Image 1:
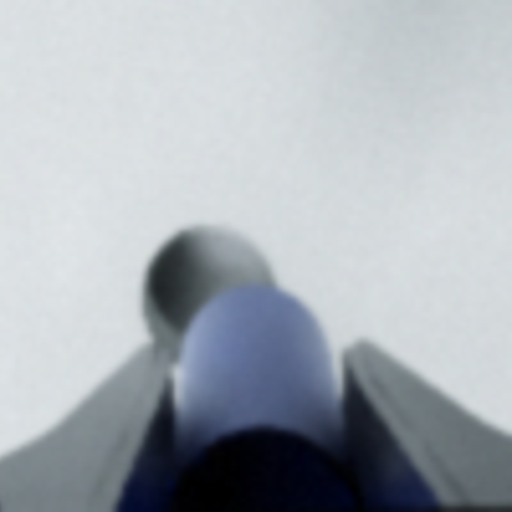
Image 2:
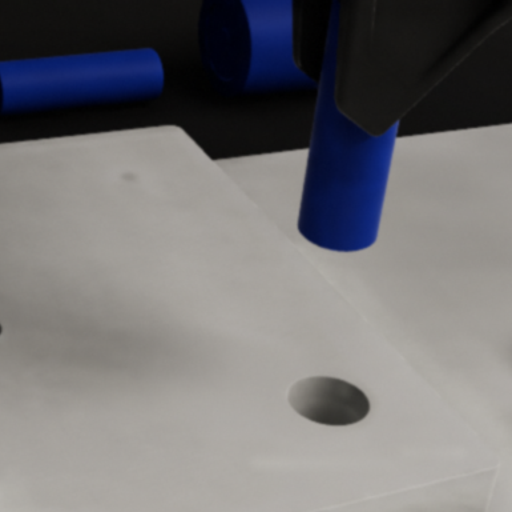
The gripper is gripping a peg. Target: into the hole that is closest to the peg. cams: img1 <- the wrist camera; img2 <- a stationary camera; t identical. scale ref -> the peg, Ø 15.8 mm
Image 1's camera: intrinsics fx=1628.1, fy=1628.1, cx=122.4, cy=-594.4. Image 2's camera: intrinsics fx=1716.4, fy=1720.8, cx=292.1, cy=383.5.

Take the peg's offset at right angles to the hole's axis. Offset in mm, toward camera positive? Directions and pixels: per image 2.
-3.1 mm
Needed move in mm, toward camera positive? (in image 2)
3.1 mm
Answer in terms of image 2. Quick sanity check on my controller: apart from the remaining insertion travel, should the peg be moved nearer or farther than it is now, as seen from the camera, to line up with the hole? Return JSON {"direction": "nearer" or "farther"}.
{"direction": "nearer"}
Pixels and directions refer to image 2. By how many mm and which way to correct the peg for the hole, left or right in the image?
4.8 mm right
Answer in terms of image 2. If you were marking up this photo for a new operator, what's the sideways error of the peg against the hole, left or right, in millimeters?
Left, 4.8 mm
